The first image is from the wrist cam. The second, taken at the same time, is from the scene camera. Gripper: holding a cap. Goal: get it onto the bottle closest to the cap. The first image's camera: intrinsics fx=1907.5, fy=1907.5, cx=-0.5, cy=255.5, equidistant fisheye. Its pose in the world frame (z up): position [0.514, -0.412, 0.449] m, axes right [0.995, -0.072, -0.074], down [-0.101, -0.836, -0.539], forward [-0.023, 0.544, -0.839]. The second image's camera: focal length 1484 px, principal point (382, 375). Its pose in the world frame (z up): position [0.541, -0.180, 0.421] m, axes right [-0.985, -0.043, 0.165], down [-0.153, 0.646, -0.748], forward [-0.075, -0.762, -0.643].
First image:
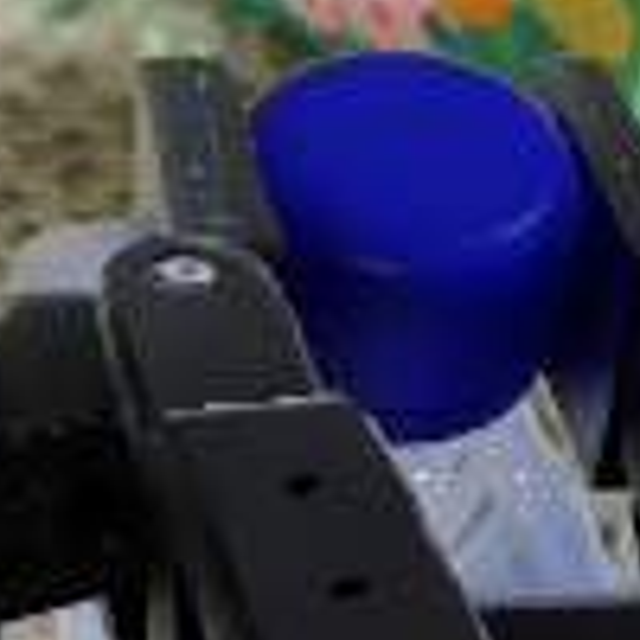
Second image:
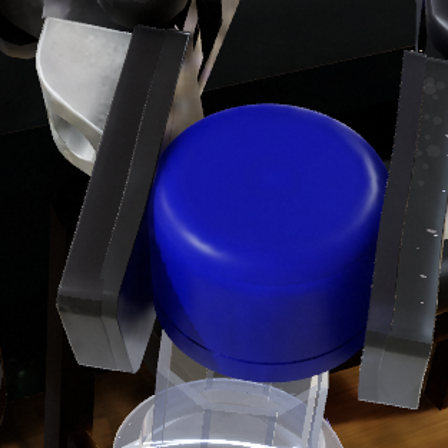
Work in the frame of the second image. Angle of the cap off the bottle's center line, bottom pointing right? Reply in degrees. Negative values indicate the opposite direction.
4

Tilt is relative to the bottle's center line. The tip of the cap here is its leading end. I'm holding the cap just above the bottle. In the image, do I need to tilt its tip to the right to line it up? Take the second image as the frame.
No

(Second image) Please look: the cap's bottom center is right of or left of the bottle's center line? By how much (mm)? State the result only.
1.8 mm right

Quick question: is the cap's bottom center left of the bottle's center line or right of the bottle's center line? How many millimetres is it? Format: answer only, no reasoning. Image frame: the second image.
1.8 mm right

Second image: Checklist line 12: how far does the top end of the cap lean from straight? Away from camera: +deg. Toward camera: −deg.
-13°

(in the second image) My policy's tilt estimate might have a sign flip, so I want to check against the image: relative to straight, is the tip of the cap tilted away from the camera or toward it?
The tip is tilted away from the camera.

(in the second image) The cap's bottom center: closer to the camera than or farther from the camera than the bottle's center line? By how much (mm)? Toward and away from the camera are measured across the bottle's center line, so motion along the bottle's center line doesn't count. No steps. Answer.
0.5 mm closer

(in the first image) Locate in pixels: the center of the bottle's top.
(389, 388)

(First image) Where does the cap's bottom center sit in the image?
(381, 321)

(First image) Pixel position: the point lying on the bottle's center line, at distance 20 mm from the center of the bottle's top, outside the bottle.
(413, 273)

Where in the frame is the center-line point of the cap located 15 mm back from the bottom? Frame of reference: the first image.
(402, 192)

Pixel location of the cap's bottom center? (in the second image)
(268, 290)

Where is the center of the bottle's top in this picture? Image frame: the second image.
(245, 355)

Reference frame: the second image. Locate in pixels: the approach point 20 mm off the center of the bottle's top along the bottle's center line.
(262, 232)

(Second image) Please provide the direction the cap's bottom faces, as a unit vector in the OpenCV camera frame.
[-0.09, 0.59, 0.81]

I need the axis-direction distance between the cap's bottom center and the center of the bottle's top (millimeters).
11.6

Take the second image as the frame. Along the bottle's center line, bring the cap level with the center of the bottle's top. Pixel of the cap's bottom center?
(258, 360)

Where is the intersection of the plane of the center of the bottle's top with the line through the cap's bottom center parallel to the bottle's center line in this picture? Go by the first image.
(369, 386)
